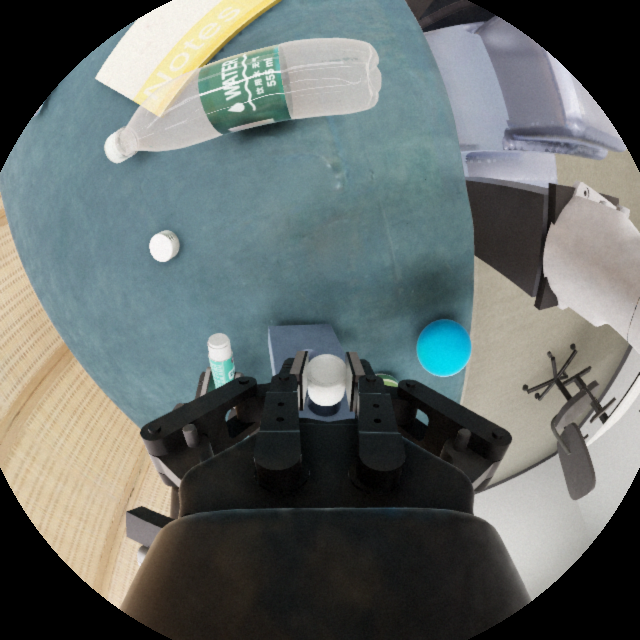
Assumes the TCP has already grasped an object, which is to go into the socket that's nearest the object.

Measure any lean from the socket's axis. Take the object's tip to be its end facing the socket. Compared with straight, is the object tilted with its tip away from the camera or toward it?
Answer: It's tilted with its tip away from the camera.

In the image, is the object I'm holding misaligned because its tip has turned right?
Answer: Yes

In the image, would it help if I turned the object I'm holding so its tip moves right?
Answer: No

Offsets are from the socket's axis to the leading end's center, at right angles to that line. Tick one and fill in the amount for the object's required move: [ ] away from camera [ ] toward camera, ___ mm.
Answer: Away from camera, 3.4 mm
